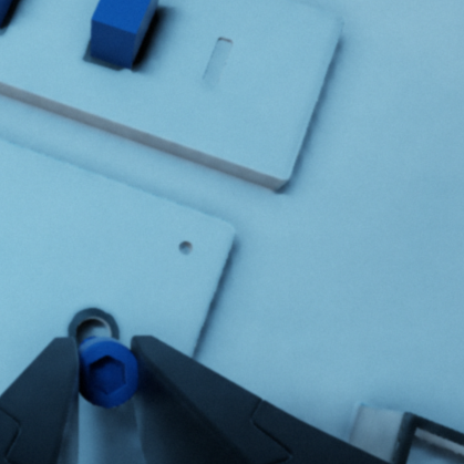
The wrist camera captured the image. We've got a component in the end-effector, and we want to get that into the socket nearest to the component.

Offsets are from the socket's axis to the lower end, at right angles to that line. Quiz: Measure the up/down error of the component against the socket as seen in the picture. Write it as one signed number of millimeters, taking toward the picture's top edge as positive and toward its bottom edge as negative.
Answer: -4.6 mm
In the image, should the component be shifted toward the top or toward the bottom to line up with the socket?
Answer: Toward the top
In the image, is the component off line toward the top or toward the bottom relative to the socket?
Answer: Toward the bottom
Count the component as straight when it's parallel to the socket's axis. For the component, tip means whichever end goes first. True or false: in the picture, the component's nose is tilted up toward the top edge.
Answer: True
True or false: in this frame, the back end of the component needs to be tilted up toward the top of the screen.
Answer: True
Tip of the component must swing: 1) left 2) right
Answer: 2
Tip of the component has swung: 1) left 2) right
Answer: 1
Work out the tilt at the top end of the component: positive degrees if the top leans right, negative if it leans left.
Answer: +3°
